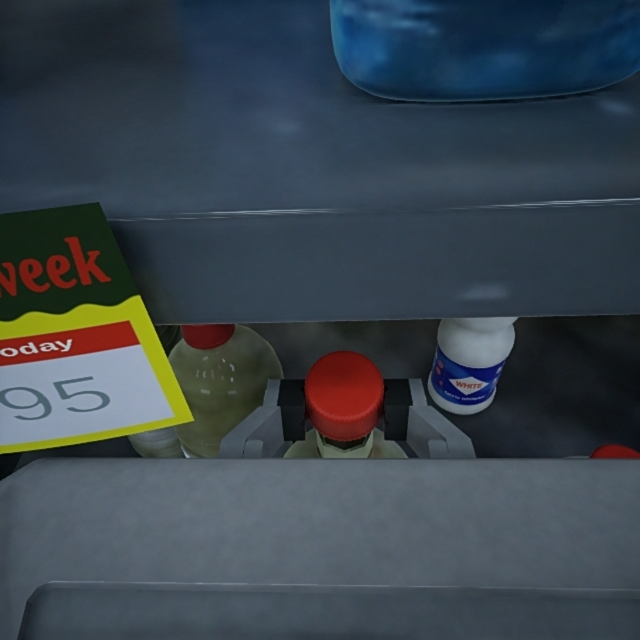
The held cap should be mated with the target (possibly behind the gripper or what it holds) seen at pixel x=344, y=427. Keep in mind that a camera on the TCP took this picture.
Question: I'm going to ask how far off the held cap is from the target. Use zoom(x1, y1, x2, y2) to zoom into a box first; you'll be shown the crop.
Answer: zoom(240, 320, 410, 490)
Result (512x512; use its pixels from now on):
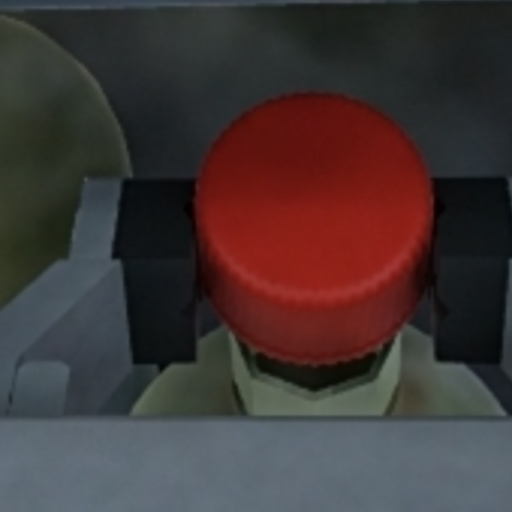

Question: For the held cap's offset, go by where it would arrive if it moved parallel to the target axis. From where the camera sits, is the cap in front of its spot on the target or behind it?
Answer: in front

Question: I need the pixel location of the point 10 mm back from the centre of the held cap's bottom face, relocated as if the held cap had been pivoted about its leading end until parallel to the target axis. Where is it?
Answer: [313, 205]

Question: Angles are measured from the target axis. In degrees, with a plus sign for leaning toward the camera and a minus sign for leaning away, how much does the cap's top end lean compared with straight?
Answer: +13°

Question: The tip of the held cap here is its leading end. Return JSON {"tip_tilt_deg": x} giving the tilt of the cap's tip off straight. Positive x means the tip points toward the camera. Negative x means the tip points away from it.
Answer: {"tip_tilt_deg": -13}

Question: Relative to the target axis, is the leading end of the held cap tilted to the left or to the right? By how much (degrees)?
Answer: 0 degrees

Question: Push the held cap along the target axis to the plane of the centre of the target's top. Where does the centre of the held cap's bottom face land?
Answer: [315, 364]

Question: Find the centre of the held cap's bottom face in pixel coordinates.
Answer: [313, 252]
